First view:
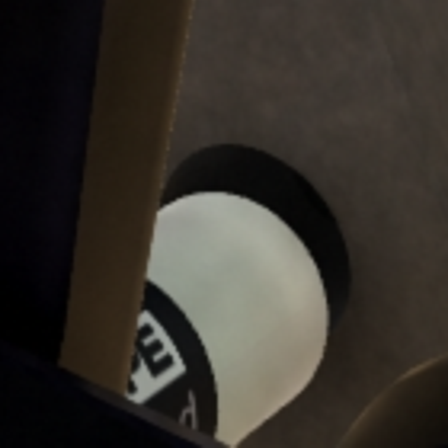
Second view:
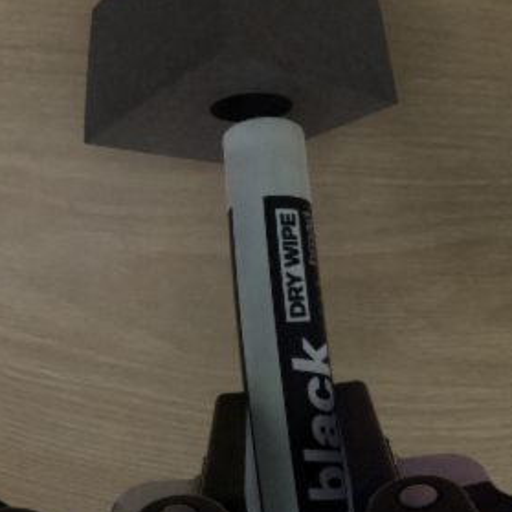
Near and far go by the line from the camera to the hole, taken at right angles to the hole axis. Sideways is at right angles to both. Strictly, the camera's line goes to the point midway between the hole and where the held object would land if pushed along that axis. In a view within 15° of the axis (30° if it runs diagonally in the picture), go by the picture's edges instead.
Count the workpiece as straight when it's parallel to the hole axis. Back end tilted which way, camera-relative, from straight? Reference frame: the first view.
Toward the camera.

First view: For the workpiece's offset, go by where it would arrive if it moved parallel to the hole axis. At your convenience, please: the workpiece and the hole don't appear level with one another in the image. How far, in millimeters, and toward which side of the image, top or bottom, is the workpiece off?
Toward the bottom, 2 mm

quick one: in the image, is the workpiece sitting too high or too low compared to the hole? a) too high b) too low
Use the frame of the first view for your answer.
b

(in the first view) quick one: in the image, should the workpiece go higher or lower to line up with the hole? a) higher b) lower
a

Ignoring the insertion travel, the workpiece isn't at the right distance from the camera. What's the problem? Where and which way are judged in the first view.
It's too close to the camera.

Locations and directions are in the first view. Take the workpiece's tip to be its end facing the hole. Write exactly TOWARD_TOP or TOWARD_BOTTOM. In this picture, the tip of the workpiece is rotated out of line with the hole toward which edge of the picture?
TOWARD_BOTTOM

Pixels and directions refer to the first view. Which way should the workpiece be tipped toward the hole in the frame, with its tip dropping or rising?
rising

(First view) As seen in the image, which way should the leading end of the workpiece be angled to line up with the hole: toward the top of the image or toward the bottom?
top
